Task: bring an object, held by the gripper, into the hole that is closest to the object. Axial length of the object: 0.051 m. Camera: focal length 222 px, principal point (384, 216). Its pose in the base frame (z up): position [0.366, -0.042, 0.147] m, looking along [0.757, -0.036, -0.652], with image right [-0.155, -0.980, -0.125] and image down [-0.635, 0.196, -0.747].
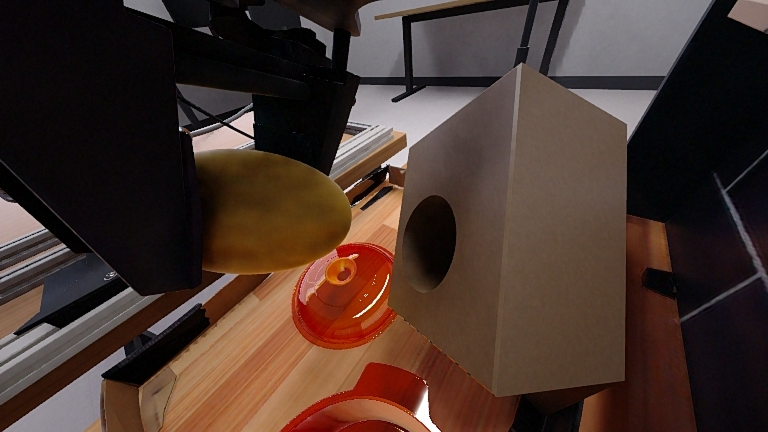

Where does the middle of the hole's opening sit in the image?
(424, 241)
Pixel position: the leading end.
(351, 218)
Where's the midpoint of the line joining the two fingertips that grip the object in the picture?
(236, 223)
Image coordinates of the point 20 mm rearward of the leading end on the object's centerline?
(281, 214)
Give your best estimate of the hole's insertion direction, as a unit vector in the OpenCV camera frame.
[0.92, 0.18, 0.34]
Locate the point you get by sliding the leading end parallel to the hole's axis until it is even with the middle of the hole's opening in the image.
(430, 233)
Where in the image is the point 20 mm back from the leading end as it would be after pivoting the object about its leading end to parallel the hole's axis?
(281, 205)
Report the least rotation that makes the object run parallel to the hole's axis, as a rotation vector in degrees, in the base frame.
[10, 0, 1]
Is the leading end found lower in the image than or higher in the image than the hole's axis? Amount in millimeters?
3 mm higher
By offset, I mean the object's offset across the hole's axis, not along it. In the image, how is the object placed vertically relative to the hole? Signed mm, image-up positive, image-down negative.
+3 mm
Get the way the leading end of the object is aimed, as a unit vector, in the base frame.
[-0.01, -0.95, -0.32]
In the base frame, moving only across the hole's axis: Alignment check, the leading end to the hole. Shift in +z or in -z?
-z
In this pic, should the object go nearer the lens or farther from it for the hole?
Farther
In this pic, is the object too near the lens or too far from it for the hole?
Too near
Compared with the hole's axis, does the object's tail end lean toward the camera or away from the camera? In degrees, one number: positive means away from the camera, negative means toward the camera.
7
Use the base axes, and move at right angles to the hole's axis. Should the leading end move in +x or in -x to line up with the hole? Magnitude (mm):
0 mm
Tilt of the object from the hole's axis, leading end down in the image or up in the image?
up
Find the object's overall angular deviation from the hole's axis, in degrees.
10
